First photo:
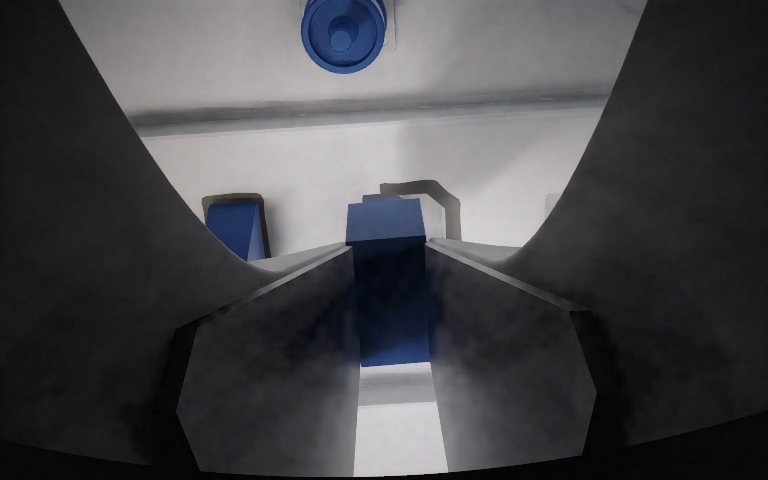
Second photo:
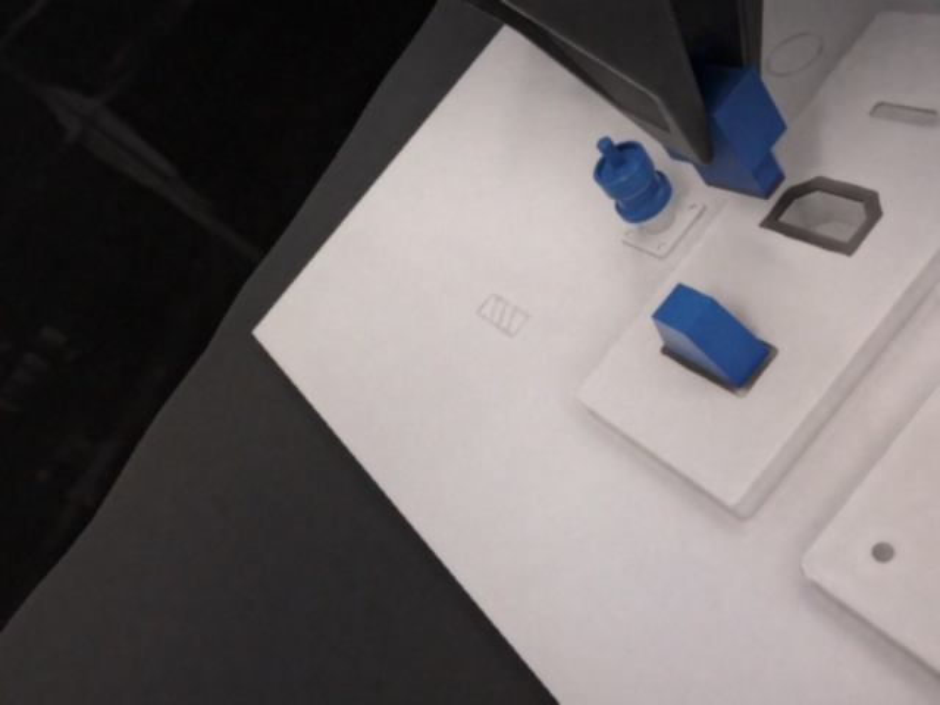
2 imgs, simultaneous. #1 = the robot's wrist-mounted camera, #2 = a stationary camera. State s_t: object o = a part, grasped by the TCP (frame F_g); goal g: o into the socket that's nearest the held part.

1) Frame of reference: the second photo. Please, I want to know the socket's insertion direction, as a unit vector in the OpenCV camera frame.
[0.59, 0.50, 0.63]
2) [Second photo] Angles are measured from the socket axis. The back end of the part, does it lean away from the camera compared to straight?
Yes
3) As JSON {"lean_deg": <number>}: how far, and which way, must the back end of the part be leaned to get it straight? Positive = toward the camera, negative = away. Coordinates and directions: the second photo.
{"lean_deg": 2}
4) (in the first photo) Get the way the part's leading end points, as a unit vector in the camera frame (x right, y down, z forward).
[-0.01, -0.38, 0.93]
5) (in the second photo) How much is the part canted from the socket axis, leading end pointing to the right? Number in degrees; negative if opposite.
1
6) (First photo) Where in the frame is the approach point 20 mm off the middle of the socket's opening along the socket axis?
(427, 281)
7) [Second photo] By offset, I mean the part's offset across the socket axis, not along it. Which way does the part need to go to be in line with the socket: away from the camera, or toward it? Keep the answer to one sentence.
It needs to go toward the camera.
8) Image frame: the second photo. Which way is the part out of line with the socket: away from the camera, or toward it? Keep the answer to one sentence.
It is out of line away from the camera.
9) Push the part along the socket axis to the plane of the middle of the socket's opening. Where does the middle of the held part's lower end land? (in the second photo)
(776, 226)
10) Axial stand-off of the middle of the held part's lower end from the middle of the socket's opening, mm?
16 mm
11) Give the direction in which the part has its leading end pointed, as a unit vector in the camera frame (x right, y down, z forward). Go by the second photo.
[0.60, 0.52, 0.60]
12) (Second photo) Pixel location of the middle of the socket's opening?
(824, 212)
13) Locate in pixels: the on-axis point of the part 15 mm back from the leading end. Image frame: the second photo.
(716, 128)
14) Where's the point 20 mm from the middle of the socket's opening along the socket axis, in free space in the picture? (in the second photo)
(790, 149)
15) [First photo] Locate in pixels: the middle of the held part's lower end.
(388, 236)
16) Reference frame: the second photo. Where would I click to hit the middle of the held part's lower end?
(747, 178)
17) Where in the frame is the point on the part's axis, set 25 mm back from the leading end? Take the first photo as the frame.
(391, 298)
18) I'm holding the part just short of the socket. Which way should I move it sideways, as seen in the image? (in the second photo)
Right.
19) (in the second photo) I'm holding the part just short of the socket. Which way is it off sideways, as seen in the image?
Left.
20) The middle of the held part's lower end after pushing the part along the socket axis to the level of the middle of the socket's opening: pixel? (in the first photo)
(387, 203)
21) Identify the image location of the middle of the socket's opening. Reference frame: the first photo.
(421, 236)
